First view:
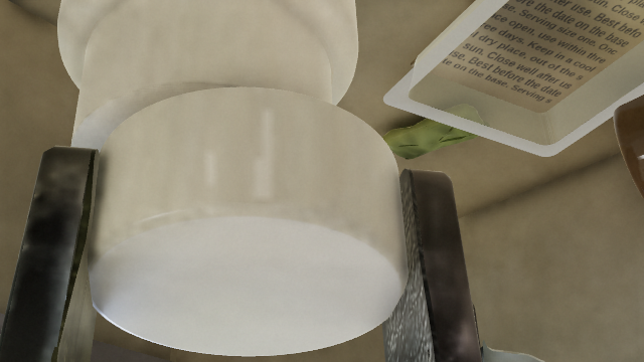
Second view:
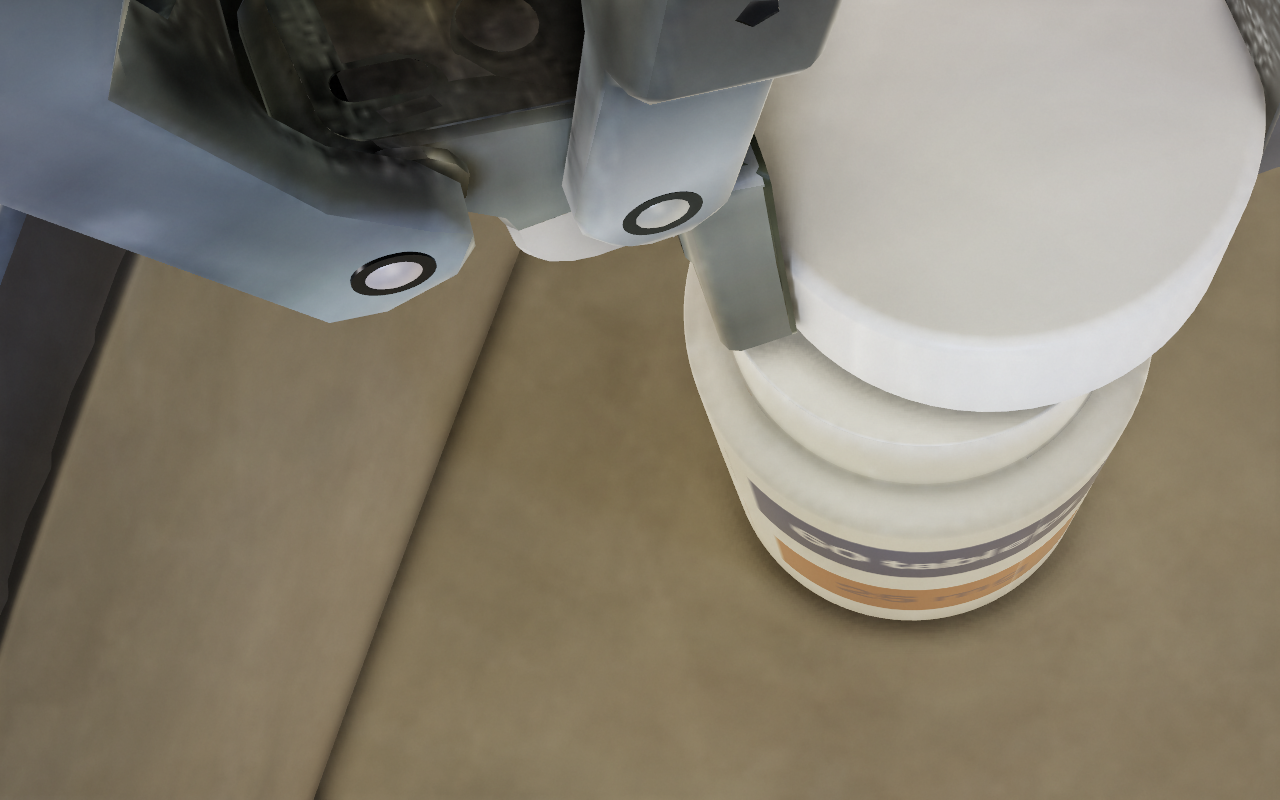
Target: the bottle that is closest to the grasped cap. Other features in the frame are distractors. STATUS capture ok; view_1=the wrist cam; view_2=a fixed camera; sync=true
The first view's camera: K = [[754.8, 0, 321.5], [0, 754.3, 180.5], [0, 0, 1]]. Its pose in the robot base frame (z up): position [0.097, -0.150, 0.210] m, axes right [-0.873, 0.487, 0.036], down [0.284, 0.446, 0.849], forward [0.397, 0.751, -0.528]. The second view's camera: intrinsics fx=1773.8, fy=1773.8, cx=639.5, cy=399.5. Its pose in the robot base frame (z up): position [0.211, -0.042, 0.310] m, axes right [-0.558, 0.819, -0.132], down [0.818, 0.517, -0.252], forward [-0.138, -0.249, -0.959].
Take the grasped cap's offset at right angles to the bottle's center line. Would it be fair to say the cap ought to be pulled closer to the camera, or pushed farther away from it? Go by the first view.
pushed

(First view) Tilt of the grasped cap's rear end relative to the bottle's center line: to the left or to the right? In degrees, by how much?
0°

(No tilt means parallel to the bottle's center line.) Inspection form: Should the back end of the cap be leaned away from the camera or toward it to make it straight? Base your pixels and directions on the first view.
The back end should be leaned 2° away from the camera.

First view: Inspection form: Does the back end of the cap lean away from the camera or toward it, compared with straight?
The back end leans 2° toward the camera.
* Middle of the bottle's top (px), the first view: (207, 167)
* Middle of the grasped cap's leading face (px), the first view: (250, 185)
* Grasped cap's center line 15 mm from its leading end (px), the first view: (248, 273)
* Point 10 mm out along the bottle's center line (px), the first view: (204, 223)
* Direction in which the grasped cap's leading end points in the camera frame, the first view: [-0.03, -0.83, 0.56]
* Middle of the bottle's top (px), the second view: (921, 240)
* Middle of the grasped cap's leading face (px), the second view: (981, 181)
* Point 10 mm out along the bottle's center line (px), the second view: (923, 204)
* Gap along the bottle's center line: 4.3 mm
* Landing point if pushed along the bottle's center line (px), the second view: (979, 197)
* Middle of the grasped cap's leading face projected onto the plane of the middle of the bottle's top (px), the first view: (251, 162)

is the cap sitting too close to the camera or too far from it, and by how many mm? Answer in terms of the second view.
too far from the camera, 5.0 mm

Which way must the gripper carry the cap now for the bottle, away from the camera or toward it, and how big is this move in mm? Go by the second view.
Toward the camera, 5.0 mm.
